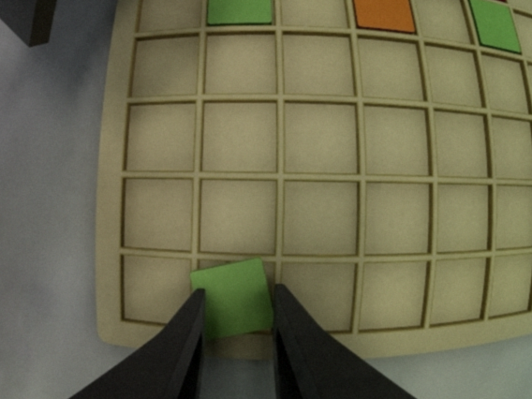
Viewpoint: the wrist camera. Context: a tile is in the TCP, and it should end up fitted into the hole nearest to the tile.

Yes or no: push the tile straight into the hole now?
No. Twist the tile 15 degrees clockwise, as seen from its rear end. Then guide it straight in.
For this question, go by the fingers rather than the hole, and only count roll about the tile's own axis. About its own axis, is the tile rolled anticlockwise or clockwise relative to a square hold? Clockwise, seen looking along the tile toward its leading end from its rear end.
Anticlockwise
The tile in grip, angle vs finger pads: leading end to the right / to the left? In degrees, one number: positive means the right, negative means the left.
4
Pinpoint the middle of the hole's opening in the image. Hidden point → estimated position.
(234, 297)
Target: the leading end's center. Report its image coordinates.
(233, 297)
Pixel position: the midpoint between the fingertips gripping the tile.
(239, 300)
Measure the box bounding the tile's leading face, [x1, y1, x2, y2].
[190, 255, 276, 336]
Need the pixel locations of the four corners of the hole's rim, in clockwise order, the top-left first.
(197, 260), (274, 262), (271, 333), (196, 329)
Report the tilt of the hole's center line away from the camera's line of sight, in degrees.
15 degrees
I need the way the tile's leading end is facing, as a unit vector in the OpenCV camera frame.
[0.11, 0.09, 0.99]
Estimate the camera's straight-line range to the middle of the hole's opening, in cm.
12.2 cm
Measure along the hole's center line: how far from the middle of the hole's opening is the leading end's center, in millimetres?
0.9 mm
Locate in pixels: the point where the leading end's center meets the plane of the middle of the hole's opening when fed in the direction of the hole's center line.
(233, 297)
